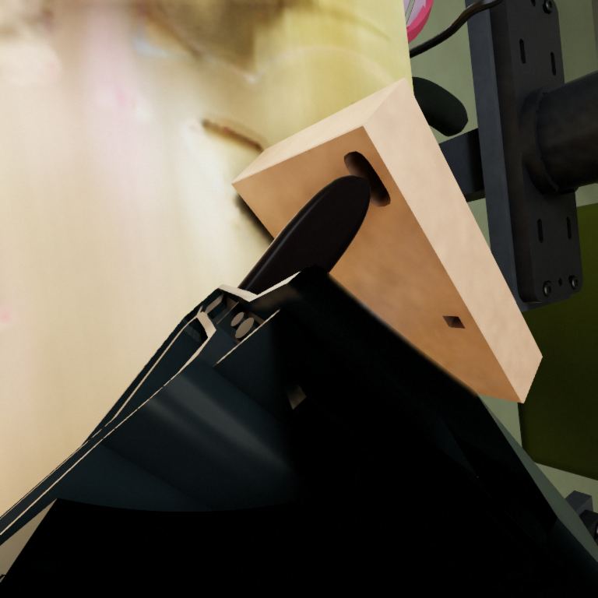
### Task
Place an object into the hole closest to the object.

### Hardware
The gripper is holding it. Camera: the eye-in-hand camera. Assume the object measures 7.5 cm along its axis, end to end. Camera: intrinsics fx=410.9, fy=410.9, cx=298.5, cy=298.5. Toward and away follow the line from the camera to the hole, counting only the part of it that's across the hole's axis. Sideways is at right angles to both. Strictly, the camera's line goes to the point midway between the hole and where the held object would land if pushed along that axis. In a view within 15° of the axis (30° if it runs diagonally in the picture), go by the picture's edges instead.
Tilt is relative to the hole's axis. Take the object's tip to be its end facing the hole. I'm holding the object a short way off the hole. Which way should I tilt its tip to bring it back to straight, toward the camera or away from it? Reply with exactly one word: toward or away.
away
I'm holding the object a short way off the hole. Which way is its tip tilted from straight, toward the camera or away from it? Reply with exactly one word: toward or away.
toward
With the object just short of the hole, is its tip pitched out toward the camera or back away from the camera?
Out toward the camera
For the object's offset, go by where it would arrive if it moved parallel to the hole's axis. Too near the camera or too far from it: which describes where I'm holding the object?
Too near the camera.
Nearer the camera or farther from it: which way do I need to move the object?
Farther from it.
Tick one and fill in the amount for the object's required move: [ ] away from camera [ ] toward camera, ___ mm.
Away from camera, 5.5 mm
